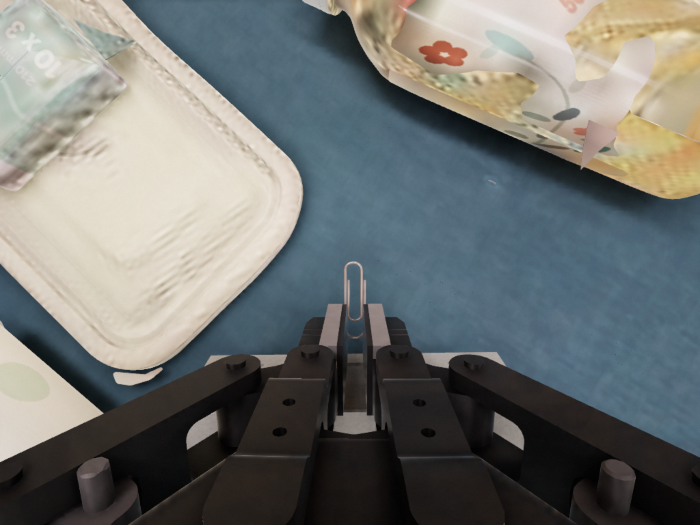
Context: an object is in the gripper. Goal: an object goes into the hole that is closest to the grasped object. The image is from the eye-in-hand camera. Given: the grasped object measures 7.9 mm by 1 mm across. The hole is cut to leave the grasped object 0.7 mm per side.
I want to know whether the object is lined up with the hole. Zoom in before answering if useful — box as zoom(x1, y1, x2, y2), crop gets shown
zoom(300, 260, 430, 390)
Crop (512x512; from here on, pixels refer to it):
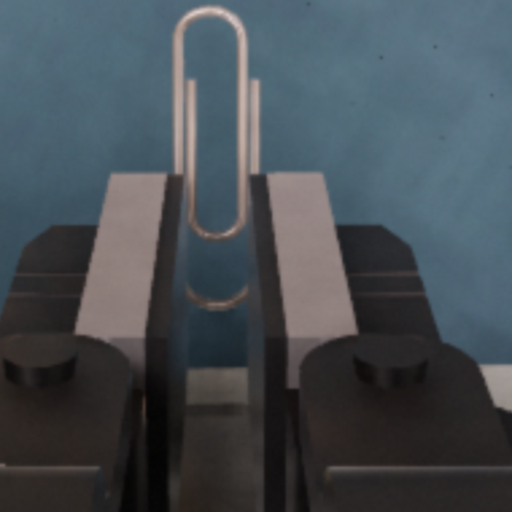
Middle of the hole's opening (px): (200, 410)
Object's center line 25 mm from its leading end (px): (216, 44)
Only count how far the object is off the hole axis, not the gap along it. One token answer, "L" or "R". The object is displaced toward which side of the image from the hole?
R
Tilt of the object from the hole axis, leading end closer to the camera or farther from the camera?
Closer
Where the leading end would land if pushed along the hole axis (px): (218, 401)
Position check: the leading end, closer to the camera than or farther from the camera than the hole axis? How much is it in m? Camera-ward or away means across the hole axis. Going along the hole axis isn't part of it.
Farther, 0.0016 m
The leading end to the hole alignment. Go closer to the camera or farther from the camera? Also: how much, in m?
Closer, 0.0016 m
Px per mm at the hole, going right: 10.7
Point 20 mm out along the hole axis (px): (197, 212)
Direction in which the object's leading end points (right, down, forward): [0.01, 0.99, 0.14]
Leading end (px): (217, 310)
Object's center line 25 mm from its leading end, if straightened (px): (215, 54)
